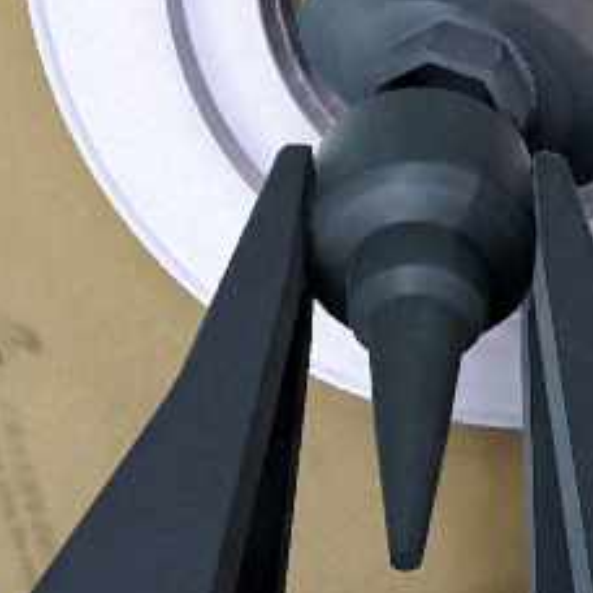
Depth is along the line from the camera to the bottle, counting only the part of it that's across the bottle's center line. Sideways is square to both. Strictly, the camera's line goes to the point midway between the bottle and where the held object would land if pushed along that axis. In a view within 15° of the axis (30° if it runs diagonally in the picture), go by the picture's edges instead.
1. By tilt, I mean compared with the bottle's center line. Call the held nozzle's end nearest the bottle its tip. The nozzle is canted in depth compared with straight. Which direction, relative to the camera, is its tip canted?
Toward the camera
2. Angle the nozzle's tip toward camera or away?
away
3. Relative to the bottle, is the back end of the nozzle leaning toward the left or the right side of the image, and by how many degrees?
Toward the right side, 13 degrees
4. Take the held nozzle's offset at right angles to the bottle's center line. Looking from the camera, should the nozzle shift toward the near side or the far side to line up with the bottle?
Near side
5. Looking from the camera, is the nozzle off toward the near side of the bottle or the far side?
Far side
